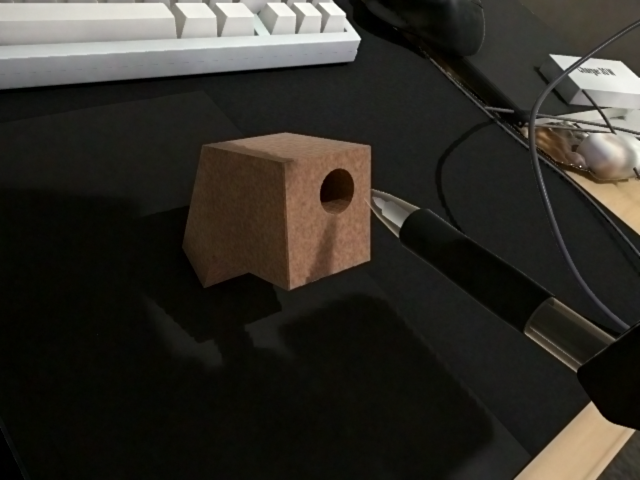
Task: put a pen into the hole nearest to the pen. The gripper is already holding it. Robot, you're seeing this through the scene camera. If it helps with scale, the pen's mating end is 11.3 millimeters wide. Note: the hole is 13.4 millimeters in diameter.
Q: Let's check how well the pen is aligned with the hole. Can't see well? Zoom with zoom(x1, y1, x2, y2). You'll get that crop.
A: zoom(280, 90, 500, 310)
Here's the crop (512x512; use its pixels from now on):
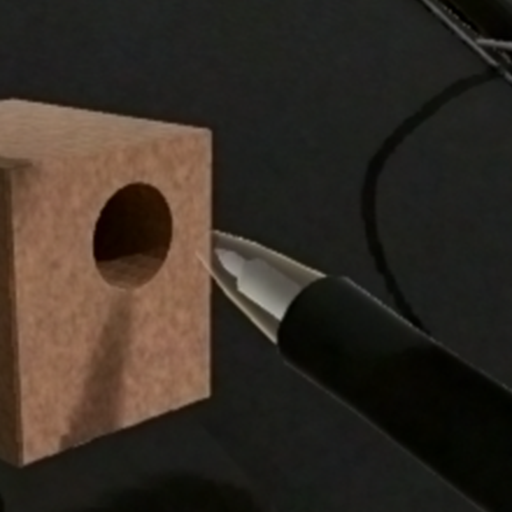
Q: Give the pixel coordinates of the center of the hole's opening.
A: (133, 236)
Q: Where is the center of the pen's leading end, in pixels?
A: (207, 243)
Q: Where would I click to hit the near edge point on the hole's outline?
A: (94, 227)
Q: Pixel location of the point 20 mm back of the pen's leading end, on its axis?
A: (330, 330)
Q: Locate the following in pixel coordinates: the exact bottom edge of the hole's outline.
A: (120, 290)
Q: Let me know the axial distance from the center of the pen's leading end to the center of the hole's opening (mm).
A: 11.3
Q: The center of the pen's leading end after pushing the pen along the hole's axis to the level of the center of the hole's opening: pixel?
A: (140, 227)
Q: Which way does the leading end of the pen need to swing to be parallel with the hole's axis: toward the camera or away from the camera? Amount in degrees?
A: 4.8 degrees away
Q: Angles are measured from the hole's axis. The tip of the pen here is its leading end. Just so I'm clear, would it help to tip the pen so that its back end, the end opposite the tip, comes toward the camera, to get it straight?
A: Yes
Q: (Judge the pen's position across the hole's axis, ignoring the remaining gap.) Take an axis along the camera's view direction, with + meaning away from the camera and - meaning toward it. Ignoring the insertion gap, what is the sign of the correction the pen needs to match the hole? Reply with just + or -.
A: -
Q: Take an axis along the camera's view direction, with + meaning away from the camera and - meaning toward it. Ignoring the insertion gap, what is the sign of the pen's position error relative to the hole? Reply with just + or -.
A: +
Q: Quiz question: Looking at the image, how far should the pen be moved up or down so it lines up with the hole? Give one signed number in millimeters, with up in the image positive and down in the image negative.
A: -1.3 mm
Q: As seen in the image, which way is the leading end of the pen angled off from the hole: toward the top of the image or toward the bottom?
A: top
